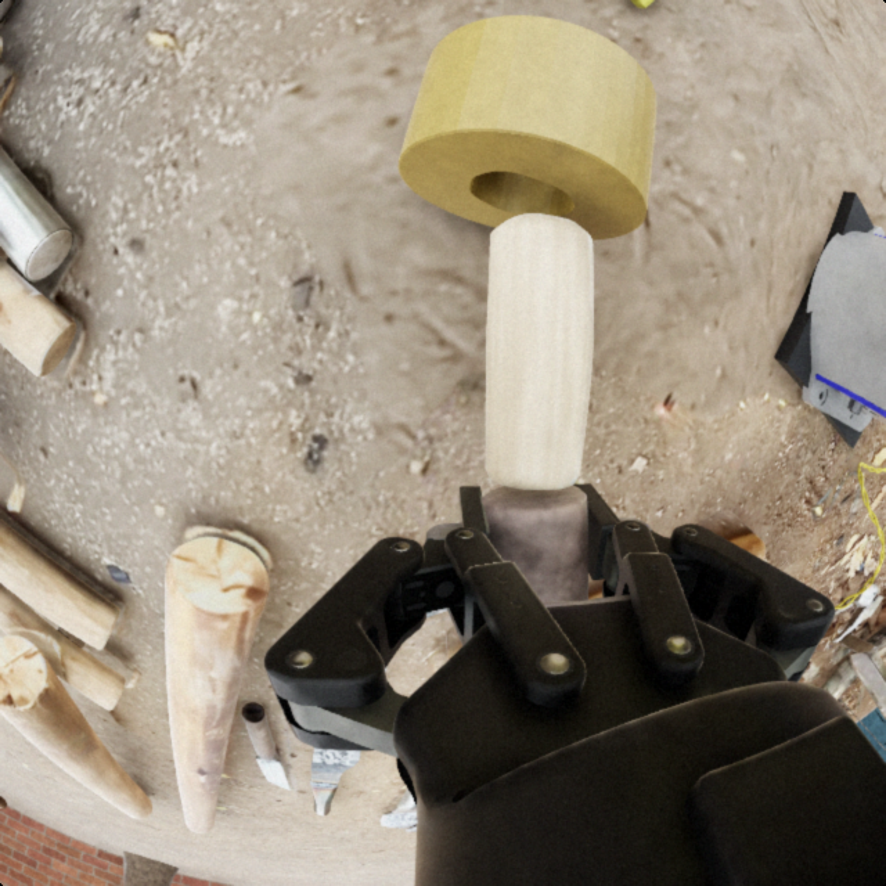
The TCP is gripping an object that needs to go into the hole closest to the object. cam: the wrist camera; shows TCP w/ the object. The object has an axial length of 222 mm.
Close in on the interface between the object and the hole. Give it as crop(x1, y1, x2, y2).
crop(210, 100, 710, 600)
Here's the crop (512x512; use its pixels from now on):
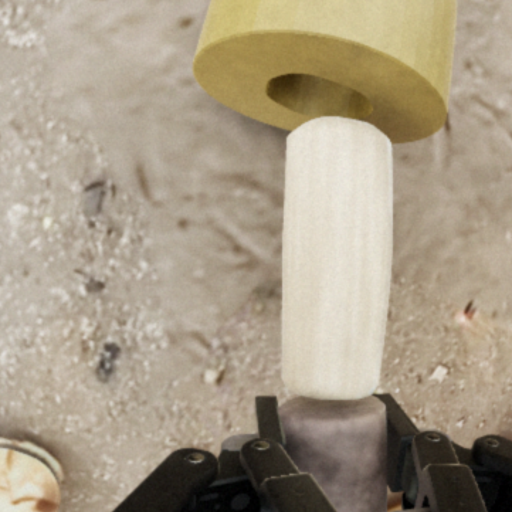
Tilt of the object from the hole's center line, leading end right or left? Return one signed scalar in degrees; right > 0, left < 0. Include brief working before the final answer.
Leading end at (335, 131)
50 mm back along its center line: (339, 269)
If it were straight, that would be at (307, 265)
The difference has a component of 31.7 px right
At about 2.9 px/mm, that's 31.7 / 2.9 = 10.9 mm
Its tail end leans asin(10.9 / 50) = 13° that way, so its leading end points left
So: -13
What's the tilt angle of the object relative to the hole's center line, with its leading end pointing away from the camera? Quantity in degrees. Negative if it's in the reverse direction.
+3
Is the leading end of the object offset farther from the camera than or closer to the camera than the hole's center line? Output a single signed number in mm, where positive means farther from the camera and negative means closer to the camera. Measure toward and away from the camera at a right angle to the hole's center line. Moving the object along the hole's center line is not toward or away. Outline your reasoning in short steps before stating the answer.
Leading end at (335, 131), hole at (318, 98)
Gap along the axis ≈ 13.4 mm
Pushed straight in, it lands at (341, 99)
Its miss has a component of 4.8 px closer to the camera
Scale that way ≈ 1.03 px/mm
Offset = 4.8 / 1.03 = 4.7 mm
So: -4.7
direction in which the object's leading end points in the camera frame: [0.00, -0.99, -0.11]
